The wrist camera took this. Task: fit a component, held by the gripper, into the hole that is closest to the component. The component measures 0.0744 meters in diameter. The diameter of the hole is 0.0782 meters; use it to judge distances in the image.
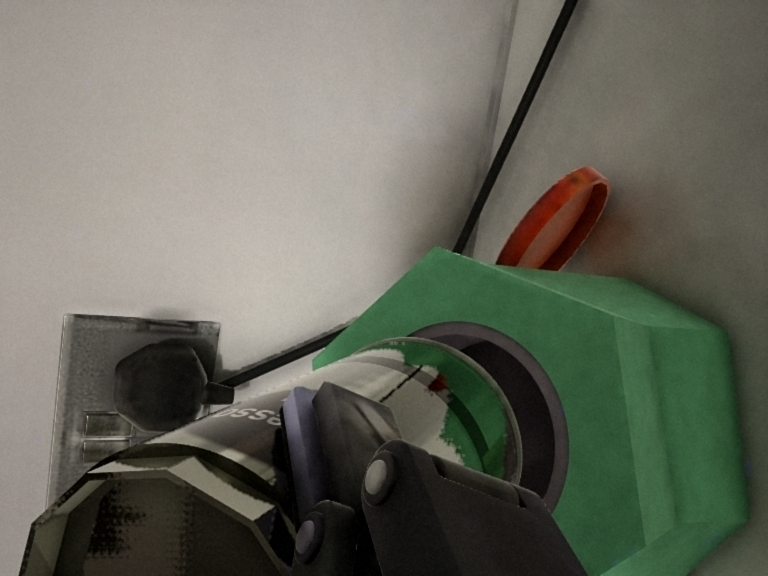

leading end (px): (414, 444)
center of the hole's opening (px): (453, 439)
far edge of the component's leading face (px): (320, 459)
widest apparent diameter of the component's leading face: 222 px
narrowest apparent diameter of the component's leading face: 196 px
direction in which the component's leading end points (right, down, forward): [0.38, -0.09, 0.92]
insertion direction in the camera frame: [0.54, 0.12, 0.83]
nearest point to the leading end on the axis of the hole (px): (416, 444)
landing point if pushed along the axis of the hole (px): (451, 440)
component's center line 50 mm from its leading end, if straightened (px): (325, 455)

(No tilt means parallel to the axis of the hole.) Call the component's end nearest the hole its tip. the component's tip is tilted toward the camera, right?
no

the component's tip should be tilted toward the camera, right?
yes

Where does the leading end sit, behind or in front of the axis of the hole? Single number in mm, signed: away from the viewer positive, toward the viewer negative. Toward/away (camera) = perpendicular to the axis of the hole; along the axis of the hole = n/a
0.7
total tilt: 16 degrees
